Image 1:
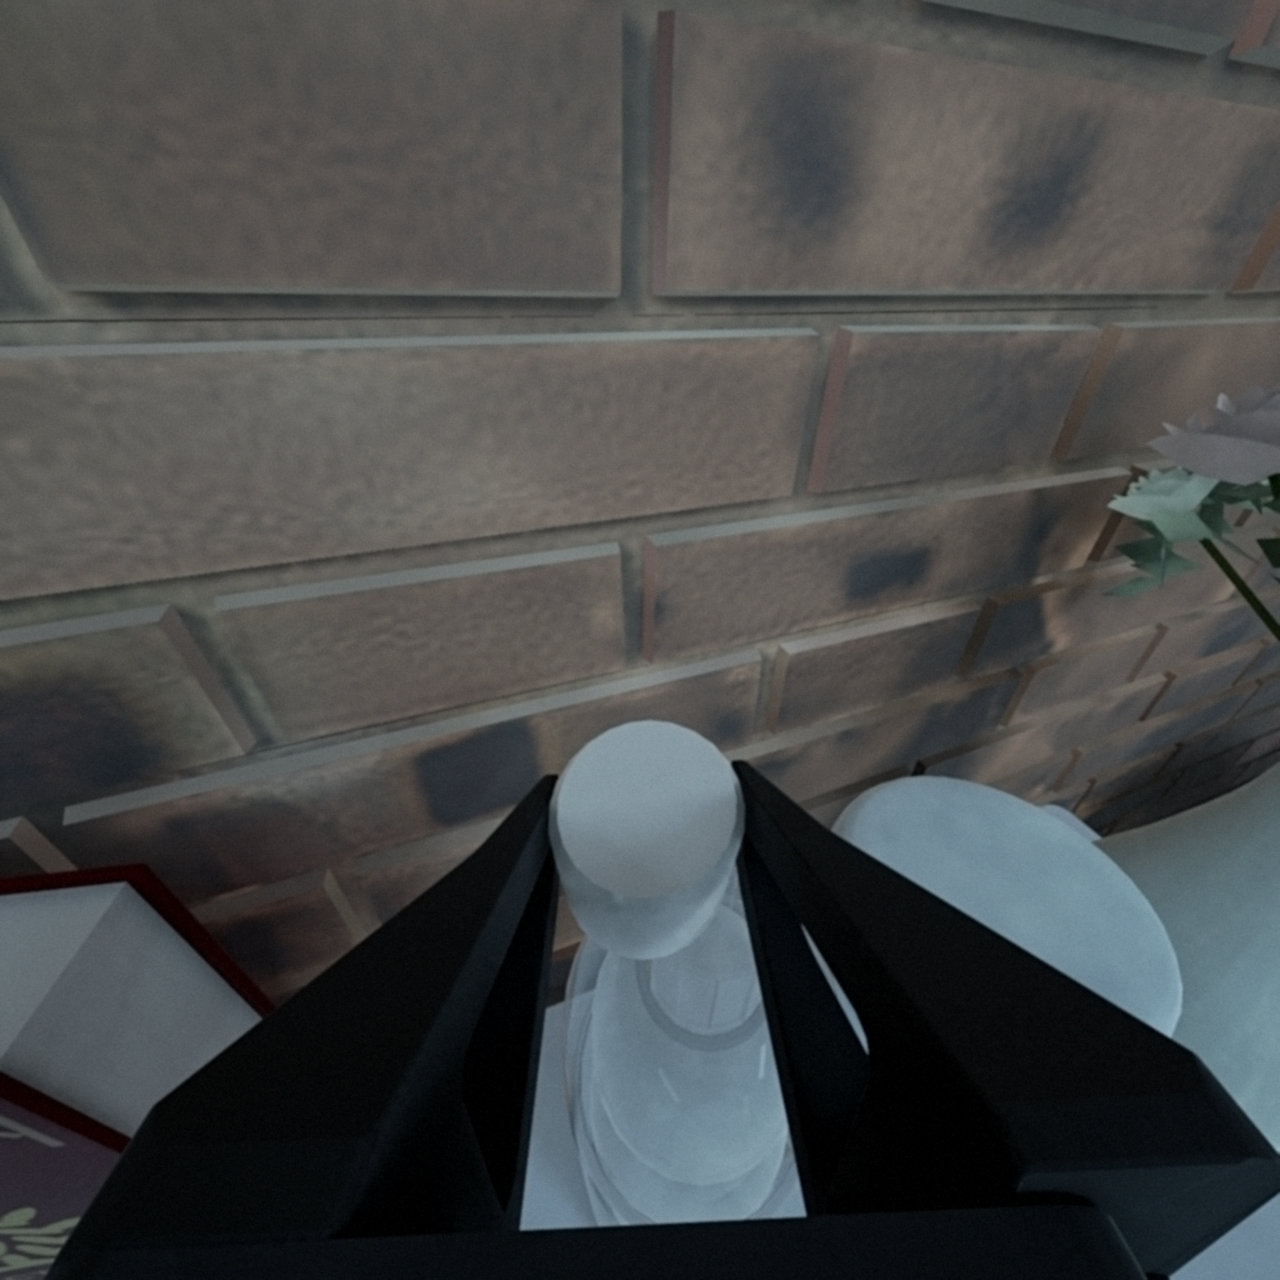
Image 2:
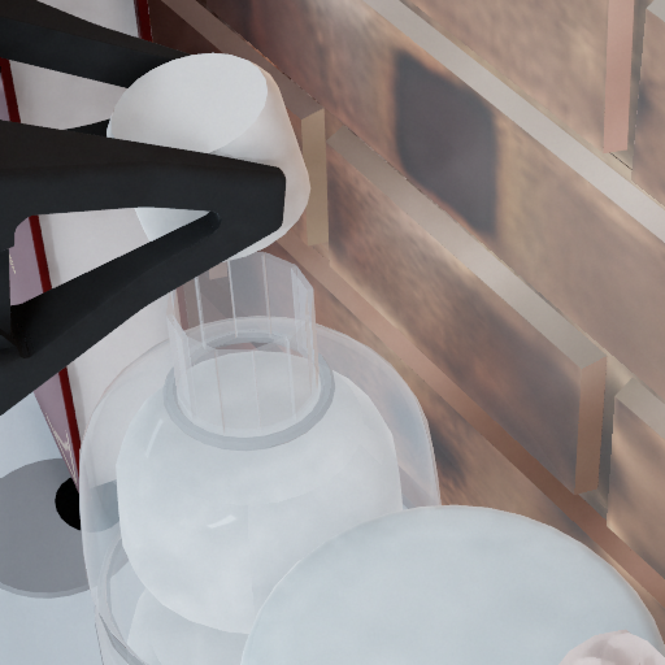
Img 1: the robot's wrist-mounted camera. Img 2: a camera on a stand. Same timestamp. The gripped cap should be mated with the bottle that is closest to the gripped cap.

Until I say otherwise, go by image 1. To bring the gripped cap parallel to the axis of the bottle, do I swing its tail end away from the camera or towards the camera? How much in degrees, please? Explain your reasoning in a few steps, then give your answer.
If it were straight, the gripped cap would be seen about 32° from end-on
It's seen about 20° from end-on
Its tail end leans 32 - 20 = 12° towards the camera, so its bottom points away from the camera
Final answer: 12 deg away
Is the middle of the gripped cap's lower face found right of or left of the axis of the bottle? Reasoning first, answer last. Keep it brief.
Bottom at [646, 861], bottle at [713, 905]
Gap along the axis ≈ 14.7 mm
Pushed straight on, it lands at [645, 897]
Its miss has a component of 68.7 px left
Scale that way ≈ 4.3 px/mm
Offset = 68.7 / 4.3 = 16.0 mm
Final answer: left
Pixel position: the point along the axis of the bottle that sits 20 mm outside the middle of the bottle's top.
[721, 855]
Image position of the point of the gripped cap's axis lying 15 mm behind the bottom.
[646, 833]
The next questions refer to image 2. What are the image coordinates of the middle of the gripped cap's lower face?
[226, 202]
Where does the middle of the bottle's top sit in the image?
[239, 301]
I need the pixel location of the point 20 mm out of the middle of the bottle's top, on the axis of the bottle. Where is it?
[232, 234]
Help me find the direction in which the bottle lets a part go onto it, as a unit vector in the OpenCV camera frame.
[0.04, 0.70, 0.72]
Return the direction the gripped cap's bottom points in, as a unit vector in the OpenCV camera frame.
[0.25, 0.64, 0.73]
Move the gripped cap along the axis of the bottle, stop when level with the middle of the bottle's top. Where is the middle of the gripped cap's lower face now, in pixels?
[231, 251]
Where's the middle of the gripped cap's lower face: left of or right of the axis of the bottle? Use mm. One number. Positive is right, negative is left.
-0.7
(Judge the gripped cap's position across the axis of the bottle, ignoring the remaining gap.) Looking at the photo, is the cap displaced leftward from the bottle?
Yes
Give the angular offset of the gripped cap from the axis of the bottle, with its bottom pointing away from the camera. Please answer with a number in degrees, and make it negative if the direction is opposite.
+1
